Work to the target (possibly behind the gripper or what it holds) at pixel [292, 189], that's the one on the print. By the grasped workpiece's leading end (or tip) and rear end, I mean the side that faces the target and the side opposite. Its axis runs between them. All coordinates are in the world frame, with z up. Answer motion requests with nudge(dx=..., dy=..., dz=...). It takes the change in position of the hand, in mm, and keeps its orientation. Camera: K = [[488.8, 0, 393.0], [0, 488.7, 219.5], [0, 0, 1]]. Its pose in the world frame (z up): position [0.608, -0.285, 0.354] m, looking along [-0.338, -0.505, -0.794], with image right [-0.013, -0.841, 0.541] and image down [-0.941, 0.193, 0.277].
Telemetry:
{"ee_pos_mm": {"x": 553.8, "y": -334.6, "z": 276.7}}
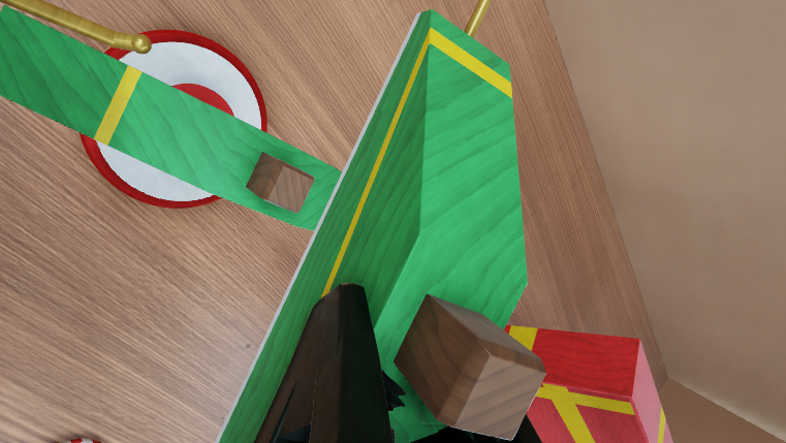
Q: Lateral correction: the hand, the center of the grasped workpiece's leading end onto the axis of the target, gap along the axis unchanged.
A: nudge(dx=9.9, dy=2.3, dz=0.0)
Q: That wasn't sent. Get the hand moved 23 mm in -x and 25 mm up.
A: nudge(dx=-23.0, dy=0.0, dz=25.0)
